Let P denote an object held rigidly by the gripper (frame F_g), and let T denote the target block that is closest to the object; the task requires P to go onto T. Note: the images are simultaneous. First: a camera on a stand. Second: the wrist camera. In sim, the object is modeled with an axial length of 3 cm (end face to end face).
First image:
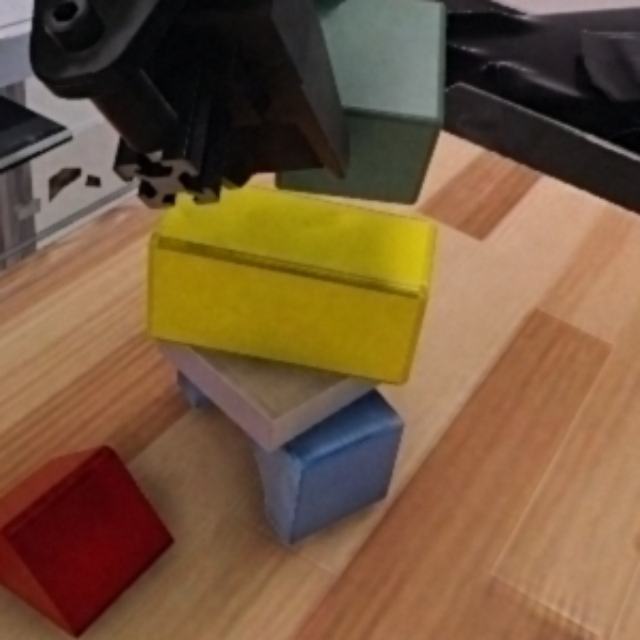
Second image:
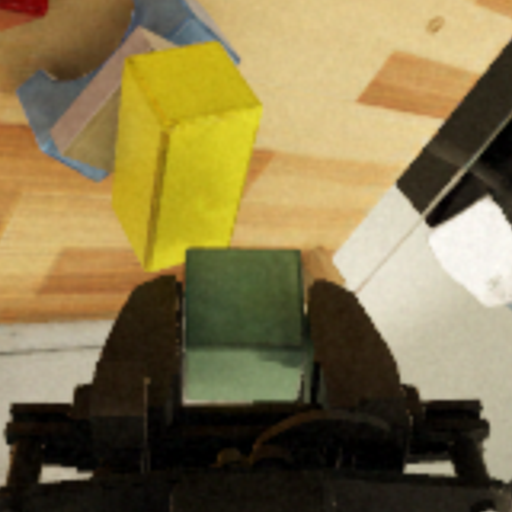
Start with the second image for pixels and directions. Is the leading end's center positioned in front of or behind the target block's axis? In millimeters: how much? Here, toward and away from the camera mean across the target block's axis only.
7 mm behind

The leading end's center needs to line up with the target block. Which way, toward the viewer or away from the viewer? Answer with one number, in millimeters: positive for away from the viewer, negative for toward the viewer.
-7

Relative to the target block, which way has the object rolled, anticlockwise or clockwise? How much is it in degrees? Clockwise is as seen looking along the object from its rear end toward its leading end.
8° anticlockwise

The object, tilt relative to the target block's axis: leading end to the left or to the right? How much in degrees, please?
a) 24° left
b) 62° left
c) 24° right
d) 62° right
c

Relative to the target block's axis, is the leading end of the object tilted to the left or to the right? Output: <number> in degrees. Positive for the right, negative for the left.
+24

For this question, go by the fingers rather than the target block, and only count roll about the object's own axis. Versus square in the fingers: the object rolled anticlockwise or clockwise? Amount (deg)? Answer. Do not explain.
1° clockwise

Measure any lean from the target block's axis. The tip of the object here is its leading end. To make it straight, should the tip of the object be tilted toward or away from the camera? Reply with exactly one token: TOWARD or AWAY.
TOWARD
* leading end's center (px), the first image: x=350, y=140
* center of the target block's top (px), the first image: x=303, y=227
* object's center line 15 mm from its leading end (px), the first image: x=359, y=97
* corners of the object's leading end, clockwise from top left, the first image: x=288, y=75, x=421, y=94, x=416, y=208, x=272, y=191
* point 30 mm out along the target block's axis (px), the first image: x=319, y=109
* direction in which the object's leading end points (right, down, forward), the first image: [-0.21, 0.48, 0.85]
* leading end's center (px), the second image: x=240, y=277
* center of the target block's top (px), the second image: x=202, y=197
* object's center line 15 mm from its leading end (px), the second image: x=242, y=326
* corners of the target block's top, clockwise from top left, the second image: x=166, y=129, x=267, y=106, x=231, y=251, x=146, y=276
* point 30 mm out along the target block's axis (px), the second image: x=251, y=281
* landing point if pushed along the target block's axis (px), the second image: x=203, y=213
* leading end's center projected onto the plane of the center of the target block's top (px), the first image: x=336, y=230

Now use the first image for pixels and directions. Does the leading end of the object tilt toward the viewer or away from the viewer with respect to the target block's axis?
away
